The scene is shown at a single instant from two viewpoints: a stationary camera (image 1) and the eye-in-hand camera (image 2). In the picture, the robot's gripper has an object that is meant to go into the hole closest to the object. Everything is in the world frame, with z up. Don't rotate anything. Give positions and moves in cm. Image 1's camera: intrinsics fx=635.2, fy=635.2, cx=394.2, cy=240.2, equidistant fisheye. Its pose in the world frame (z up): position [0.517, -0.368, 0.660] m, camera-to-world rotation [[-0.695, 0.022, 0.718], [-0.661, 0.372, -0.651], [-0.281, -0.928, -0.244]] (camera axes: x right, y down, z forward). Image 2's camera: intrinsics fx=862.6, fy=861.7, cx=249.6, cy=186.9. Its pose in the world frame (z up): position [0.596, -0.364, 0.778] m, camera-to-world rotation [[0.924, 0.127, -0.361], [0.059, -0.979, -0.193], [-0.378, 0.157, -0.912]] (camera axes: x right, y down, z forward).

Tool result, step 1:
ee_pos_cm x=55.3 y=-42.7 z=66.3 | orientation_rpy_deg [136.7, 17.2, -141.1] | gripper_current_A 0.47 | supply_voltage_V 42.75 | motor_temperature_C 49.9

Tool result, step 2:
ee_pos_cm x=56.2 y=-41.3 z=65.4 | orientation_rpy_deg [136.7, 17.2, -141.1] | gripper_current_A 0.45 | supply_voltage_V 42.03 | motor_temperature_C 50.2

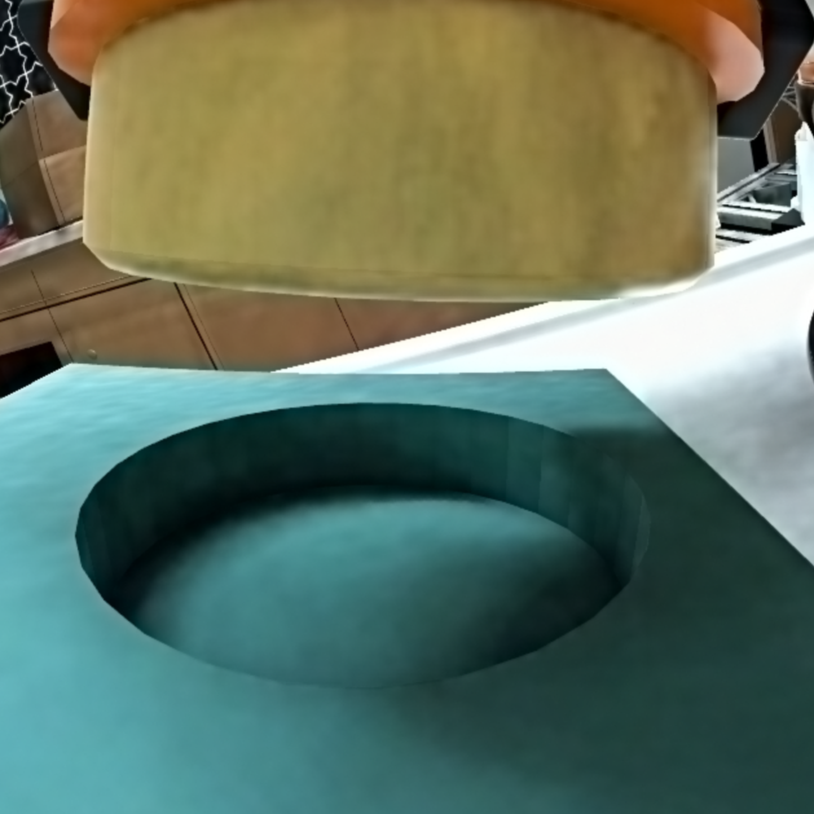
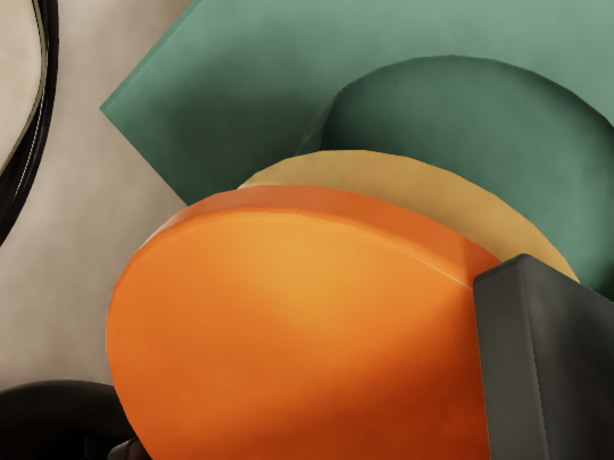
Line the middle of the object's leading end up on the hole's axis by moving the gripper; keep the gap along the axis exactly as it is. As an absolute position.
x=56.7 y=-41.1 z=65.5

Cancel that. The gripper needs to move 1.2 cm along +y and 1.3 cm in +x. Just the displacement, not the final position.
x=1.3 y=1.2 z=0.0
